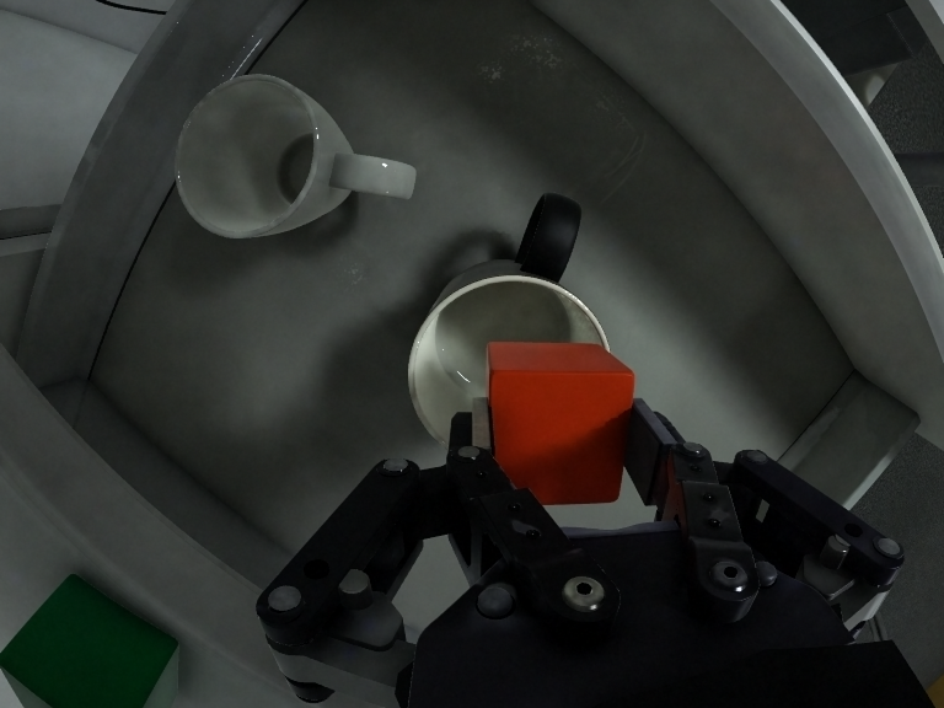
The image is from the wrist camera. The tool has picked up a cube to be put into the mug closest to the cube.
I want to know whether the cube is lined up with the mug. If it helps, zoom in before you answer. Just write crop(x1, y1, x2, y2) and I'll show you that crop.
crop(310, 140, 750, 580)
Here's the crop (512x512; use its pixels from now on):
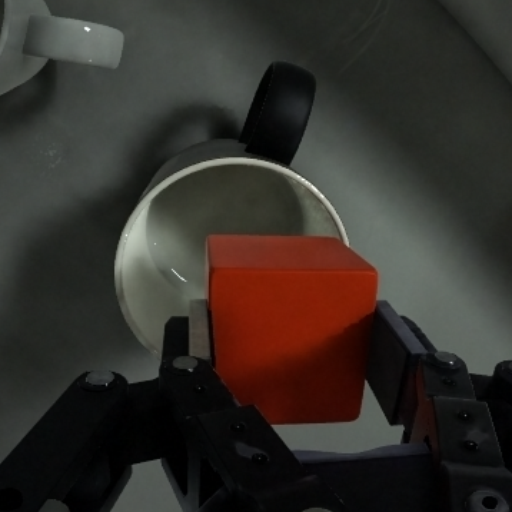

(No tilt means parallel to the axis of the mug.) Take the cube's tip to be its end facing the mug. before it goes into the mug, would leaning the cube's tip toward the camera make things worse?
no

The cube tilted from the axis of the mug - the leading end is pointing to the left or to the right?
Left

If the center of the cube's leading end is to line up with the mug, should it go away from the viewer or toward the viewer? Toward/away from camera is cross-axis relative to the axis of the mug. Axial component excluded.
Toward

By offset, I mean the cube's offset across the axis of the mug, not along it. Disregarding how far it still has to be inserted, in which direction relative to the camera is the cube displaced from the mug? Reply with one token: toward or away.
away

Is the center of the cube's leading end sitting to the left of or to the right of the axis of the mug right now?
Right

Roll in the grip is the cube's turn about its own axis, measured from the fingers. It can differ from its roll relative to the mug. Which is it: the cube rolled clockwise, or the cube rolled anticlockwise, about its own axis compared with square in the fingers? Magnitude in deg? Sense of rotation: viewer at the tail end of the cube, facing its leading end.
0°

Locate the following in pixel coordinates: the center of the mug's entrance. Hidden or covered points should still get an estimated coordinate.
[234, 278]

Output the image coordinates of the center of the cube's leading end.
[269, 300]

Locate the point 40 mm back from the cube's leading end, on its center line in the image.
[286, 340]

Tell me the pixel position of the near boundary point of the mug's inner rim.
[202, 168]

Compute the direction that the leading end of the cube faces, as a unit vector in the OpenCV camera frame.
[0.00, -0.22, 0.98]
